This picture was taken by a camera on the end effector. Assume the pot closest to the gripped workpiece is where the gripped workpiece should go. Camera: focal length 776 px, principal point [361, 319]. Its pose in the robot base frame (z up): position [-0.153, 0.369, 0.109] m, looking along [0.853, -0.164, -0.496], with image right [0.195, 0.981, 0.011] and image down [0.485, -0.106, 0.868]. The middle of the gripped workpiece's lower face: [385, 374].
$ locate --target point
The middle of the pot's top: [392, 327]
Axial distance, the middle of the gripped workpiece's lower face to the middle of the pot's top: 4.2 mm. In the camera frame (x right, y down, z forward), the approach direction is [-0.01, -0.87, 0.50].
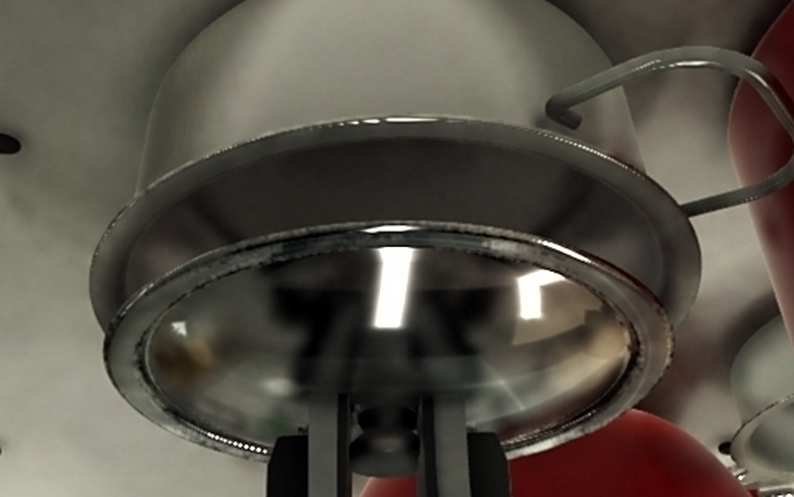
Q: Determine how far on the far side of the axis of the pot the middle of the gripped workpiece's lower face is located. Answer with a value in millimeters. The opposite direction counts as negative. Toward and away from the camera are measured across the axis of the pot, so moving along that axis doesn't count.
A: +9

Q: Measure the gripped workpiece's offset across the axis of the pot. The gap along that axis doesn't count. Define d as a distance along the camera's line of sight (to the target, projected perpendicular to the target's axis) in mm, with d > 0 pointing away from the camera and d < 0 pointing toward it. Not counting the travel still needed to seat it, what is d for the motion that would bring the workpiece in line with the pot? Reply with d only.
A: -9

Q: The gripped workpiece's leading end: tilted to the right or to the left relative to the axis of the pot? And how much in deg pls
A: 0°

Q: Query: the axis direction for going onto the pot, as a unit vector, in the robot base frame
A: [0.00, 0.00, -1.00]

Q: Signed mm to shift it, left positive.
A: -2 mm

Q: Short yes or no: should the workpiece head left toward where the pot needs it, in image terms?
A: No

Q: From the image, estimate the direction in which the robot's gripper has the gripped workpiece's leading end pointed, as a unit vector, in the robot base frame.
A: [-0.01, 0.00, -1.00]

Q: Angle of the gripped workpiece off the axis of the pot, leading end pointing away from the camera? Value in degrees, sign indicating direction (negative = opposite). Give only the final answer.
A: -1

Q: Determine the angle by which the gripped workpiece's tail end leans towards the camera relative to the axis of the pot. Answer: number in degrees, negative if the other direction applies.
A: -1
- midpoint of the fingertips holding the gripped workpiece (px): [387, 419]
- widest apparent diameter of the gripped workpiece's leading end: 496 px
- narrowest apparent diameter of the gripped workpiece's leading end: 219 px
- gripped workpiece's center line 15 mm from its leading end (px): [387, 454]
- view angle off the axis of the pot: 61°
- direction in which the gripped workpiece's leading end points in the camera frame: [-0.01, -0.87, 0.49]
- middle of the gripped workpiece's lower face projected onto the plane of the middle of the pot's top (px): [384, 352]
